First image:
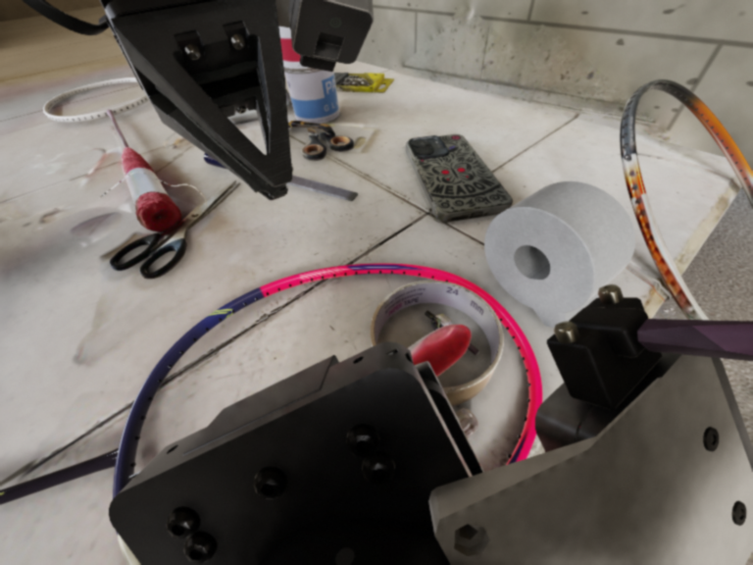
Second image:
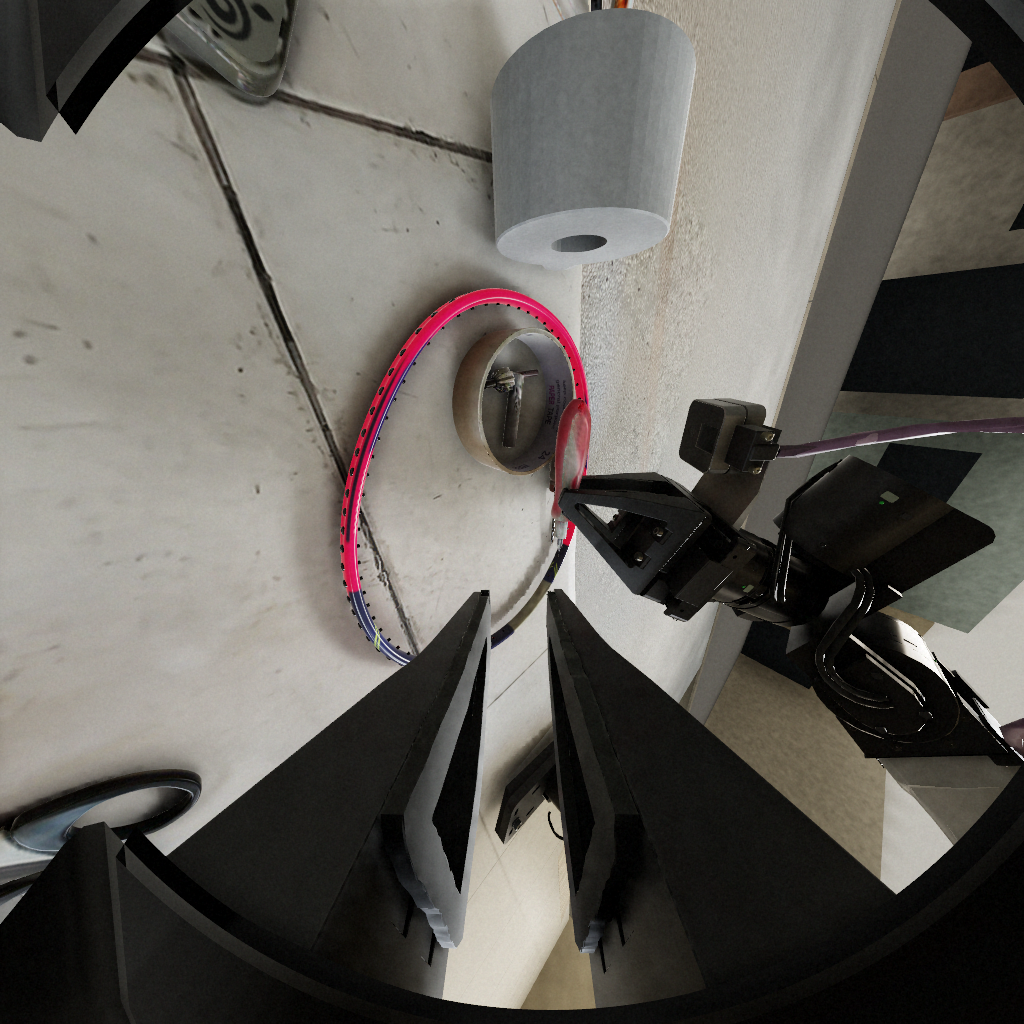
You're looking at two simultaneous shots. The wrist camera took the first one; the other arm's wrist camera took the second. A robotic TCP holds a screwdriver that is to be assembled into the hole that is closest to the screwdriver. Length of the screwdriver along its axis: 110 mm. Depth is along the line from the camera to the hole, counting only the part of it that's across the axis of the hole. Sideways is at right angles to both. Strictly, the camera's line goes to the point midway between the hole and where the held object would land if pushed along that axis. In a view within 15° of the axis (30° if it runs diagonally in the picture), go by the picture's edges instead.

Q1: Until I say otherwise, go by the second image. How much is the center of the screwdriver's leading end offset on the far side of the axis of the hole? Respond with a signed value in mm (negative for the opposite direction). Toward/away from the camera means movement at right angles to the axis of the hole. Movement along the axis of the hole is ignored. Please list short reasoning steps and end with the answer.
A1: The second image: leading end at (578, 399), hole at (578, 244)
The first image: leading end at (467, 329), hole at (531, 263)
Let g be the gap along the axis, d the offset away from the second image's camera, and s the offset to the right in the second image
s ≈ 5.0 mm
In the second image it looks 69.2 mm out along the axis: 0.97 g + 0.23 d = 69.2
In the first image it looks 9.2 mm across the axis (down is positive): 0.97 d + 0.24 s = 9.2
Solving: g = 69.4 mm, d = 8.2 mm
=> 8.2
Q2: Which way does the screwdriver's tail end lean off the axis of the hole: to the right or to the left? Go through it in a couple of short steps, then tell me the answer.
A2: Leading end at (578, 399)
50 mm back along its center line: (568, 478)
If it were straight, that would be at (572, 478)
The difference has a component of 4.5 px to the left
At about 1.52 px/mm, that's 4.5 / 1.52 = 3.0 mm
Its tail end leans asin(3.0 / 50) = 3° that way, so its leading end points to the right
=> Left
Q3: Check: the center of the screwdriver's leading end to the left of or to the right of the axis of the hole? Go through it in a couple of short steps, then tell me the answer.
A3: Leading end at (578, 399), hole at (578, 244)
Gap along the axis ≈ 69.2 mm
Pushed straight in, it lands at (588, 248)
Its miss has a component of 10.9 px to the right
Scale that way ≈ 2.16 px/mm
Offset = 10.9 / 2.16 = 5.0 mm
=> Right
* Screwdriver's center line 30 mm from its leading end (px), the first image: (426, 359)
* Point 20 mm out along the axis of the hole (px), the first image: (511, 277)
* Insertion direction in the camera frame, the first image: [0.81, -0.48, 0.35]
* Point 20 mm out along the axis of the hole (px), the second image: (575, 296)
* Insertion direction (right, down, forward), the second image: [-0.03, -0.89, -0.46]
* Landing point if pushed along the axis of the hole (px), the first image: (543, 272)
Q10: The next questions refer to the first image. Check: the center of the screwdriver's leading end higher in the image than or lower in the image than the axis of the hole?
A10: Lower
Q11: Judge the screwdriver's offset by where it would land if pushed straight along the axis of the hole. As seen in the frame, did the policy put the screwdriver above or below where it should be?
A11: Below
